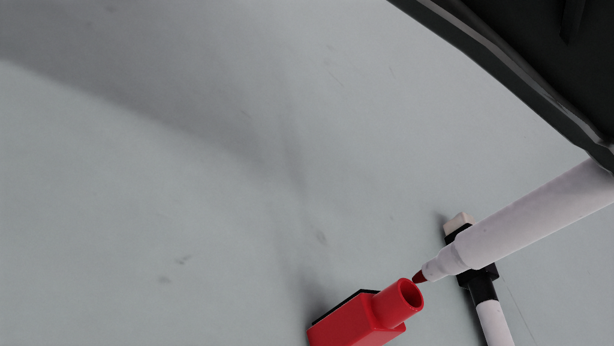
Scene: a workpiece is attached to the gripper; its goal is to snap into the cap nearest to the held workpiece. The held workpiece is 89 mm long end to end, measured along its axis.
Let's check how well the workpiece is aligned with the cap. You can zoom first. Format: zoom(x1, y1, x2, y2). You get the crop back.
zoom(330, 170, 480, 320)
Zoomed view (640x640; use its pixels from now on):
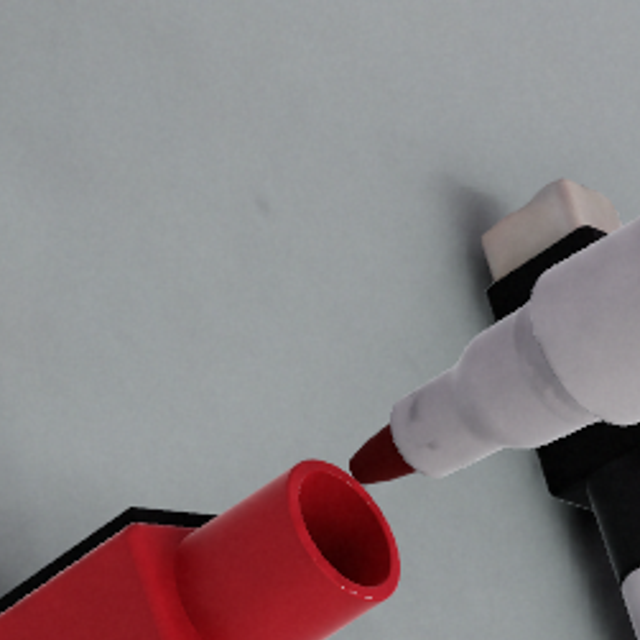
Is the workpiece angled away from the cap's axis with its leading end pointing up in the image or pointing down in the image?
up
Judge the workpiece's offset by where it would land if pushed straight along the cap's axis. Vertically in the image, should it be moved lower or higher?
Lower
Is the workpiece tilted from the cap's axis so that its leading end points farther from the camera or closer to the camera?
farther
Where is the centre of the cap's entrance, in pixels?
(345, 528)
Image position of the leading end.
(358, 471)
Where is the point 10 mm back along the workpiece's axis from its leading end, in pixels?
(481, 405)
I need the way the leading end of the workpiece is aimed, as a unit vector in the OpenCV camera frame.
[-0.56, 0.50, 0.67]
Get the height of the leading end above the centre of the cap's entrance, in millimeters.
3.1
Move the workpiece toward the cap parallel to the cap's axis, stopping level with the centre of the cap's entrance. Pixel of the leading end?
(320, 496)
